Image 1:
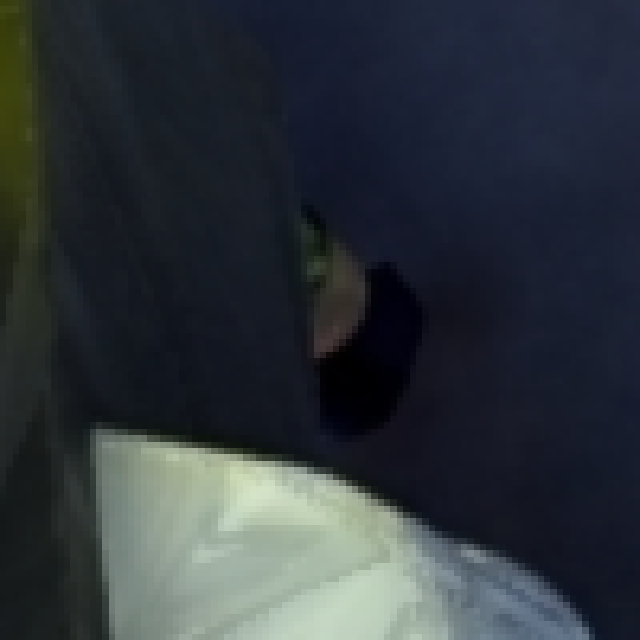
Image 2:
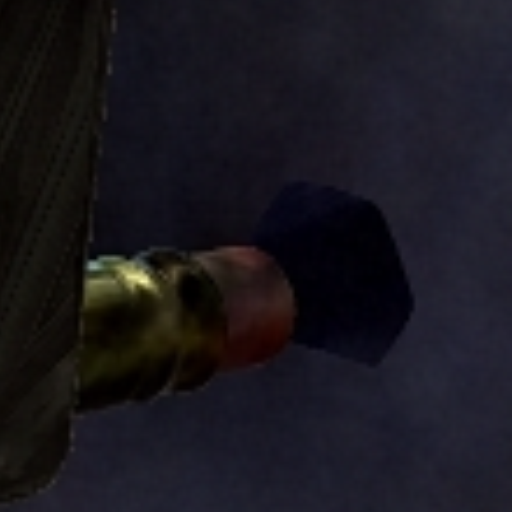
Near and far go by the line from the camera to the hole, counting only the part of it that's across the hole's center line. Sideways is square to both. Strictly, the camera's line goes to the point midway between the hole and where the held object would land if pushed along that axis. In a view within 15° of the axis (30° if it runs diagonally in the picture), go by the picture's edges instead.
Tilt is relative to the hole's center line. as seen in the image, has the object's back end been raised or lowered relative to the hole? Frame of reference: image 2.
it's been raised.
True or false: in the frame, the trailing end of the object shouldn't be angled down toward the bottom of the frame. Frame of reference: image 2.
False
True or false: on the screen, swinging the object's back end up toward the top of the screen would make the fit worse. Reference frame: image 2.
True
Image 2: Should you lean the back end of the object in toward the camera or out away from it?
toward
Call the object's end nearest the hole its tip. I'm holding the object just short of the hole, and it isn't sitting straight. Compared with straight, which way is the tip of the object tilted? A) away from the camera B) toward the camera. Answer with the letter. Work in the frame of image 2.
B
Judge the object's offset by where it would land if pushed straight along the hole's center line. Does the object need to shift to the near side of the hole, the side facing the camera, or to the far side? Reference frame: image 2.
near
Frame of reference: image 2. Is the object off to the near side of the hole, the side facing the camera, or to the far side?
far
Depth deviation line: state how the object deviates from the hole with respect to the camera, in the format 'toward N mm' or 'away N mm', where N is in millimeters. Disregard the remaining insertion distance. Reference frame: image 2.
away 1.6 mm
